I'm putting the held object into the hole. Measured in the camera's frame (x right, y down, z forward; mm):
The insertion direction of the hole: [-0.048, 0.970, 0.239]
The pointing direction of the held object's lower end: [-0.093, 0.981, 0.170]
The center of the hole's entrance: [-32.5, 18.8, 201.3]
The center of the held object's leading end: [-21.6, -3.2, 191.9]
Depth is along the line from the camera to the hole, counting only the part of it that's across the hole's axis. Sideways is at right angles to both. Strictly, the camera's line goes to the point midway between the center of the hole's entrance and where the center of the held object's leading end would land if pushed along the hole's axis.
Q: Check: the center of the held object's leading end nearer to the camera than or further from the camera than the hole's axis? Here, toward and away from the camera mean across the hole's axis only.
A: Nearer
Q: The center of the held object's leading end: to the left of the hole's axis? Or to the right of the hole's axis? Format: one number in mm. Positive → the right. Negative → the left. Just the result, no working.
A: 9.2
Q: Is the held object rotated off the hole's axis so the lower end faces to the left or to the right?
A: Left
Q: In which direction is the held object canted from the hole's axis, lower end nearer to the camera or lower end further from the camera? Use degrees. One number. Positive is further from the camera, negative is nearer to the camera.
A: -4
